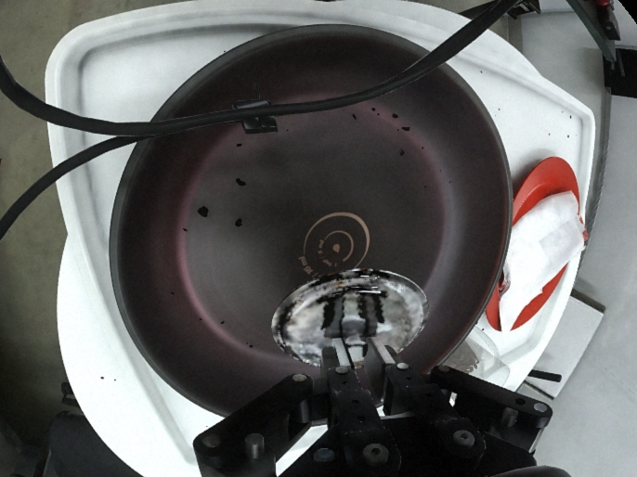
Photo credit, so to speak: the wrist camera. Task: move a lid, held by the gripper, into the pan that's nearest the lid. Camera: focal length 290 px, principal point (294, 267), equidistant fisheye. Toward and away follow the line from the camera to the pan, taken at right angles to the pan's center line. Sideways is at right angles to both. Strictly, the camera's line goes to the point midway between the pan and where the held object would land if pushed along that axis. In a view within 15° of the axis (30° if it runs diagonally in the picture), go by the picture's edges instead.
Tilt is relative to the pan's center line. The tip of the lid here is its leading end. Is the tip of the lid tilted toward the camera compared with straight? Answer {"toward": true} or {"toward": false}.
{"toward": true}

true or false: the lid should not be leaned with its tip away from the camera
false

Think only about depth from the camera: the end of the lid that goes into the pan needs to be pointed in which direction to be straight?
Away from the camera

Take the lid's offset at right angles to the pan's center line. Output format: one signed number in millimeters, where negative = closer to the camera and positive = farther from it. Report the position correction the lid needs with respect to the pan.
-5.8

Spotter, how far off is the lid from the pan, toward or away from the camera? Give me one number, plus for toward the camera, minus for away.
-5.8 mm

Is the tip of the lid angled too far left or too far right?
Too far right

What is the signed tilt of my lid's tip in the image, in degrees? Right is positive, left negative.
21.5°

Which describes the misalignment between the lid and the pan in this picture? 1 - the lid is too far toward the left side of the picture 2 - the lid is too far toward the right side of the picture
1
